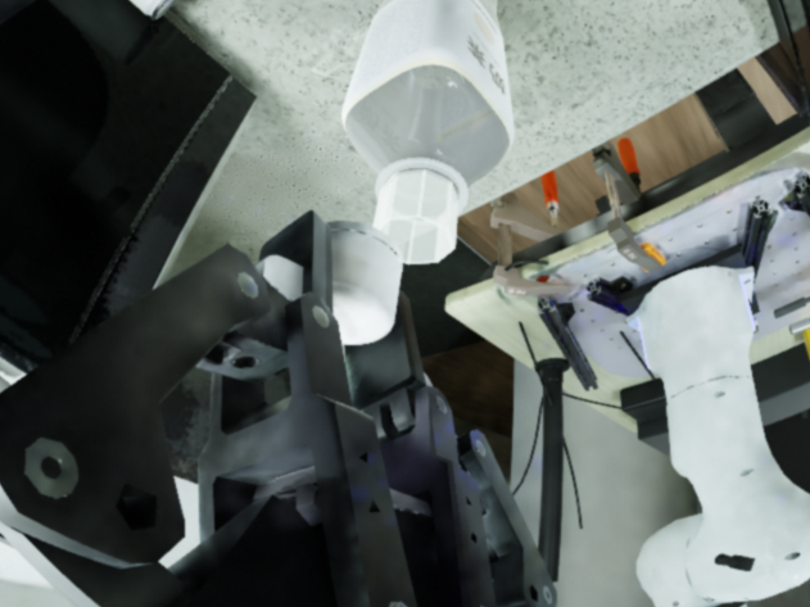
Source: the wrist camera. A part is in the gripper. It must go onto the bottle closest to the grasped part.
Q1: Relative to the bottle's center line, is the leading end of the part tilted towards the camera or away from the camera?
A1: away

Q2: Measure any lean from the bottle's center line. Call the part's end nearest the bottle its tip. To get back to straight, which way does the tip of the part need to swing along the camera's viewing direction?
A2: Toward the camera

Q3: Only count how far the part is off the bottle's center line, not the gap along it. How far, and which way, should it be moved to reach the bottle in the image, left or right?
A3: 17.5 mm right

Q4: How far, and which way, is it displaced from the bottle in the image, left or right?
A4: 17.5 mm left

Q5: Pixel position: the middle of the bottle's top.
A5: x=413, y=241

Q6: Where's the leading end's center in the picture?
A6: x=351, y=256

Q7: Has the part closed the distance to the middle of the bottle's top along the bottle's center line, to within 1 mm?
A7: no

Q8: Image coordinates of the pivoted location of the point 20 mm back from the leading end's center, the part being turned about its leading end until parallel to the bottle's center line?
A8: x=338, y=313

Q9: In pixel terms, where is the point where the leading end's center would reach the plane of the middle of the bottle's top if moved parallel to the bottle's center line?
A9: x=357, y=233
